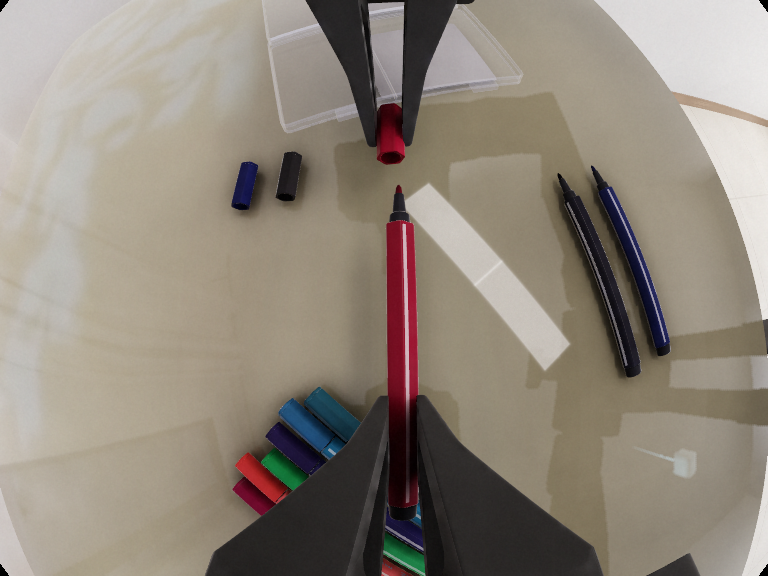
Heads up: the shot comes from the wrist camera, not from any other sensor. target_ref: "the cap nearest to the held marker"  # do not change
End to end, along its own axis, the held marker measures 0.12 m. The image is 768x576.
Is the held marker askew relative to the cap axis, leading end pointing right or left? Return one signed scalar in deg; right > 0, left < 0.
-0.3
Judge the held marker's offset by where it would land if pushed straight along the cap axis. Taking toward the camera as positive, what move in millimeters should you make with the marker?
-2.2 mm
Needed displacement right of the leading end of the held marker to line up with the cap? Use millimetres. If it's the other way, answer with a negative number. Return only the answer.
-2.8
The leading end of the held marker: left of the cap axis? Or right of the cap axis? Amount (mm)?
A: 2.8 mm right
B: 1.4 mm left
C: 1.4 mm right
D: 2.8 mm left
A
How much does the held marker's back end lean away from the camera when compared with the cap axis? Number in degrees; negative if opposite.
-3.4
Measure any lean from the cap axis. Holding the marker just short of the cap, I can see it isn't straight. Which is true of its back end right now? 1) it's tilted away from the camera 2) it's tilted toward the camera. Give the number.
2
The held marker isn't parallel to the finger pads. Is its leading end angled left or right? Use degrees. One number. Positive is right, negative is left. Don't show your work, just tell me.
0.4
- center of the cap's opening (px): [390, 158]
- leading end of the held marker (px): [398, 184]
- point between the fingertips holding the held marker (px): [402, 409]
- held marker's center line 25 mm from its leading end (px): [400, 245]
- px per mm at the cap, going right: 2.5
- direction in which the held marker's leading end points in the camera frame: [-0.01, -0.97, 0.23]
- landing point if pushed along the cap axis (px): [397, 155]
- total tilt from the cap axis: 3.4°
